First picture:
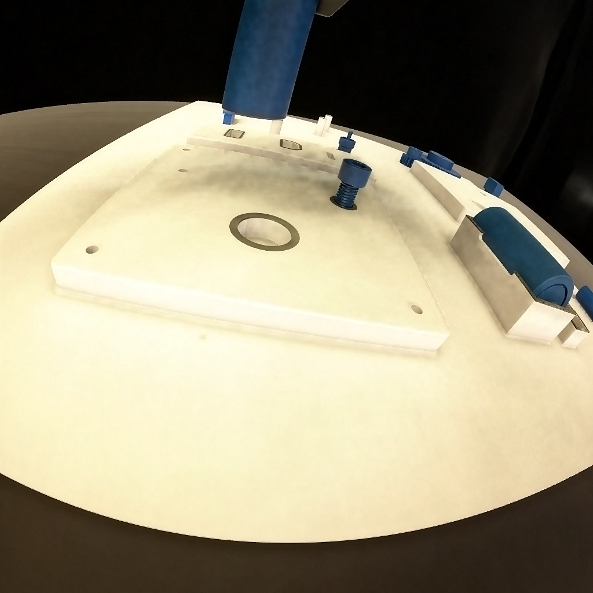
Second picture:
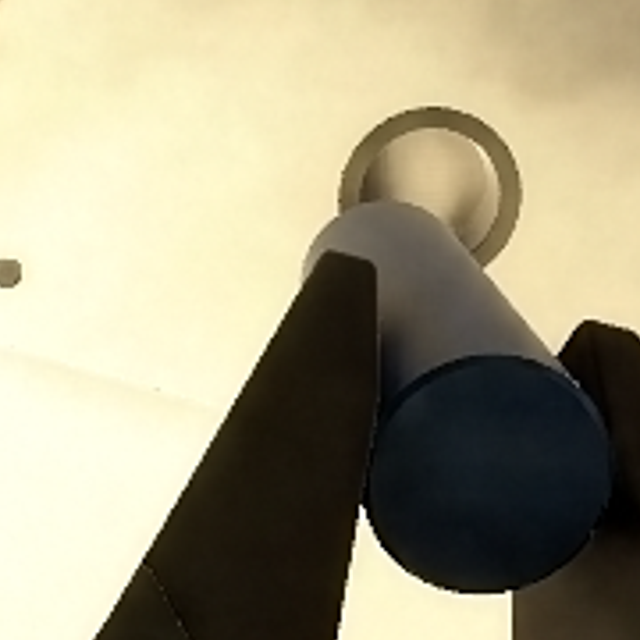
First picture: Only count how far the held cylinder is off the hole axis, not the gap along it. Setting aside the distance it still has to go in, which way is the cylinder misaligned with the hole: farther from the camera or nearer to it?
Nearer
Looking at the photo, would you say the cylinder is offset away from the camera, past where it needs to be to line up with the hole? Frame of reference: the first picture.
No
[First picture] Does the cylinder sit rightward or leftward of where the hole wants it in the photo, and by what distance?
Leftward, 10.2 mm
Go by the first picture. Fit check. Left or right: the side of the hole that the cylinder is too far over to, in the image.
Left
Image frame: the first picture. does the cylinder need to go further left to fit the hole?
no
